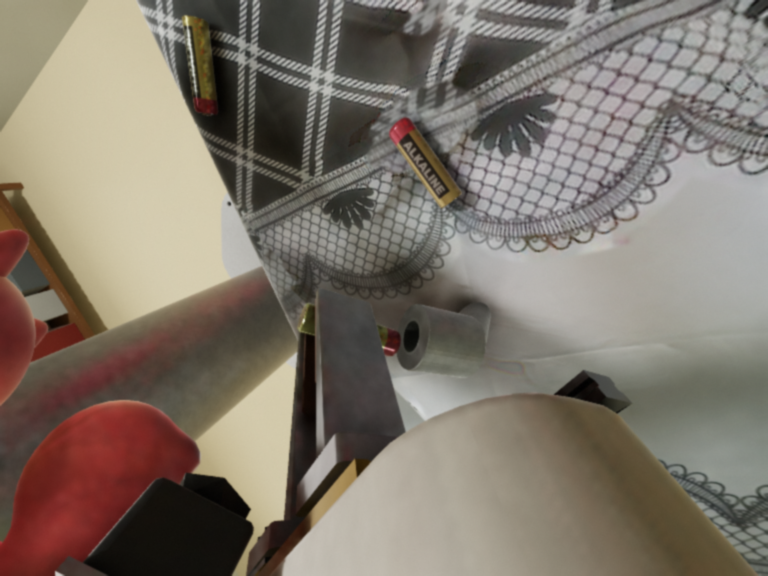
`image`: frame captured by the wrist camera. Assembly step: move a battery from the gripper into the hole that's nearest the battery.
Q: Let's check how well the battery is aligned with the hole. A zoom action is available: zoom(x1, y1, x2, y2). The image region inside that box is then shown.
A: zoom(350, 320, 450, 420)
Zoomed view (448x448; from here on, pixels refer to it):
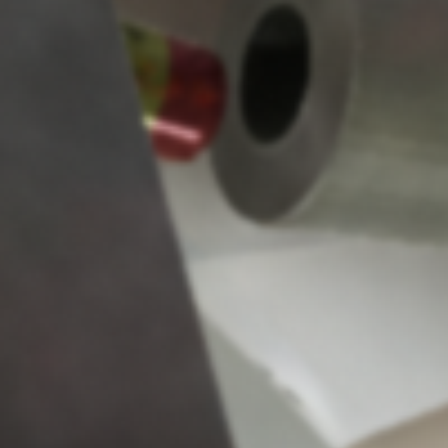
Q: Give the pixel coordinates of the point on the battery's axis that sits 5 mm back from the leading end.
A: (173, 98)
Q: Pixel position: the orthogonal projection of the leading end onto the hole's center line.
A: (222, 63)
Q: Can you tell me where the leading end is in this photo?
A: (211, 110)
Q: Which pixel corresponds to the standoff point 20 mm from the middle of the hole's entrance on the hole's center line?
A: (117, 44)
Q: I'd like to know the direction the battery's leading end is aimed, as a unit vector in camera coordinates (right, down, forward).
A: [0.88, 0.32, 0.35]
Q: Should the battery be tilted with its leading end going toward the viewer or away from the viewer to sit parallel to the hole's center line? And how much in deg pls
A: 0°
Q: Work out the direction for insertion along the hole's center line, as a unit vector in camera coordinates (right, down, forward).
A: [0.90, 0.22, 0.38]
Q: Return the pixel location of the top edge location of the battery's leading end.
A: (225, 59)
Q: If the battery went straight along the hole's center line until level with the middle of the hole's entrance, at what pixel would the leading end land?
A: (263, 118)
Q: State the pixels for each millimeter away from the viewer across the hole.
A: 4.2
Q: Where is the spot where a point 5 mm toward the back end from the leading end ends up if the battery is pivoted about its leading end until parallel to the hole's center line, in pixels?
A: (172, 103)
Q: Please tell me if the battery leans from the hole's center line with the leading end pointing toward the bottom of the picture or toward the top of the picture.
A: down
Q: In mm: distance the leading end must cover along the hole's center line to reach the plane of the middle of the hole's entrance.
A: 6.8 mm
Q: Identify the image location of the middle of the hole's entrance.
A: (273, 73)
